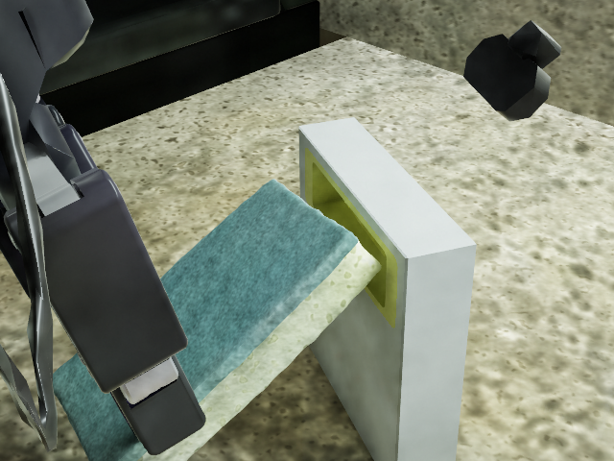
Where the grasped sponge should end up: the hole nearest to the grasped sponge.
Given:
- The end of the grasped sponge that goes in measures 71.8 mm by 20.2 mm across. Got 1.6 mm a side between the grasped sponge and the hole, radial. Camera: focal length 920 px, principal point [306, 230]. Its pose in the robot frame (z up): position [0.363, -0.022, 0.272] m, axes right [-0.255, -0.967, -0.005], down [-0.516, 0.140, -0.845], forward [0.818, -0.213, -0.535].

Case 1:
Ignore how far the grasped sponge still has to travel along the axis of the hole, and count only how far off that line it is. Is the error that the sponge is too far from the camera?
No

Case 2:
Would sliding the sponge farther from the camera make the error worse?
No

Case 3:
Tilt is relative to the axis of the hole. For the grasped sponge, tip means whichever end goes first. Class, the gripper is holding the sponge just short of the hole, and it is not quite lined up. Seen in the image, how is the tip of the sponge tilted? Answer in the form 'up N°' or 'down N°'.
up 32°

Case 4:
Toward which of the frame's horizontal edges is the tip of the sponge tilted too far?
Toward the top edge

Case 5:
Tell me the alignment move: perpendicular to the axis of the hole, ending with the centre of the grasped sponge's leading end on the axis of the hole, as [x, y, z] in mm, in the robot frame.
[1.3, 0.1, -7.5]

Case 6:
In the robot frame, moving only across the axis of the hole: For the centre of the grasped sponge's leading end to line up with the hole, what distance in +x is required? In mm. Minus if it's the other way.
+1

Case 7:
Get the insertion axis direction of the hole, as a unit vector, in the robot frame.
[0.08, -1.00, 0.00]

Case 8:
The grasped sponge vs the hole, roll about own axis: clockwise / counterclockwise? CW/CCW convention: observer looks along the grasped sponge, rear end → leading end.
counterclockwise

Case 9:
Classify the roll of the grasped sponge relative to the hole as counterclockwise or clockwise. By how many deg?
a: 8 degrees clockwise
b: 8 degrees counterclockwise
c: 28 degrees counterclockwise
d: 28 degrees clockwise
b

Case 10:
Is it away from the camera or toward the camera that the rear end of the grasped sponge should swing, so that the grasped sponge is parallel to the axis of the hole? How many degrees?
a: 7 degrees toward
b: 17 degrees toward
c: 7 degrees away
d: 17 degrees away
a
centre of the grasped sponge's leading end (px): [325, 218]
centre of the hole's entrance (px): [345, 230]
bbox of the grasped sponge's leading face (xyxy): [276, 178, 383, 262]
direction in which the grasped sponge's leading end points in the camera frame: [0.73, -0.68, 0.13]
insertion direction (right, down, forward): [0.94, -0.18, 0.28]
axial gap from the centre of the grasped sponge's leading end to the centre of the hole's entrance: 8 mm
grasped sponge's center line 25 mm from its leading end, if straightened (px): [260, 231]
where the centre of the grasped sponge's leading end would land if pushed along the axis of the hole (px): [347, 214]
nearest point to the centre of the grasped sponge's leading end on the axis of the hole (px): [324, 234]
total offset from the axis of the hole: 8 mm
